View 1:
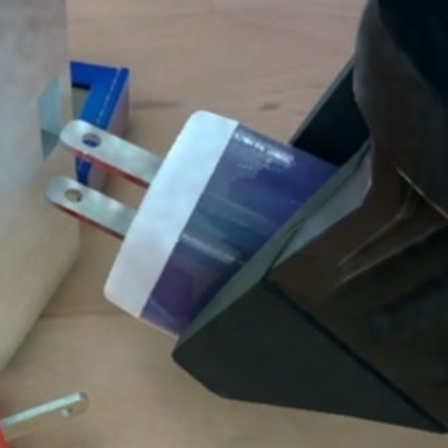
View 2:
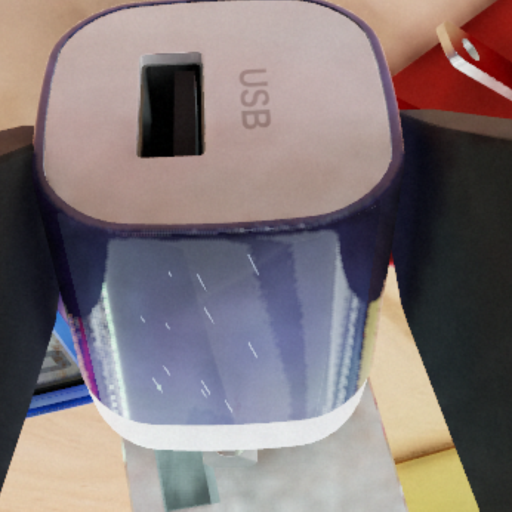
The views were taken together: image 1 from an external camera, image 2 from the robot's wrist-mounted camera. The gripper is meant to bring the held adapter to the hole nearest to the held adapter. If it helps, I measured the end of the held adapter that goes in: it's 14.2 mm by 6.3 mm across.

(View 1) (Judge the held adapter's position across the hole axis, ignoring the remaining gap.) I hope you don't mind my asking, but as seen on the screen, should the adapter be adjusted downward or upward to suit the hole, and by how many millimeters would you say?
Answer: Upward, 5.9 mm
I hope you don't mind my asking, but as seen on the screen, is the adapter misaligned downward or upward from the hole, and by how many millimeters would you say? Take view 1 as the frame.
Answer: Downward, 5.9 mm
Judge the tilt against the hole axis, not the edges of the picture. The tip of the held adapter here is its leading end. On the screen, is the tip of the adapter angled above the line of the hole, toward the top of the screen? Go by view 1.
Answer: Yes
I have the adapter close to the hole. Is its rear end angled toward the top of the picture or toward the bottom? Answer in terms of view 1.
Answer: Bottom
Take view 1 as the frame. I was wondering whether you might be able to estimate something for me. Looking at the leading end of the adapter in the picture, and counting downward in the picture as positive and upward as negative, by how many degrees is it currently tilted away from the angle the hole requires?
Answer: -5.3°
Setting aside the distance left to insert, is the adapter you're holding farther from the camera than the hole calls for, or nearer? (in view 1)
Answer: Nearer
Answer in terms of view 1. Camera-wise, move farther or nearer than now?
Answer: Farther
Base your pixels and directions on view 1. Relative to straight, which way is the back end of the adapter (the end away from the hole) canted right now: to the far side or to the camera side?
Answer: Far side
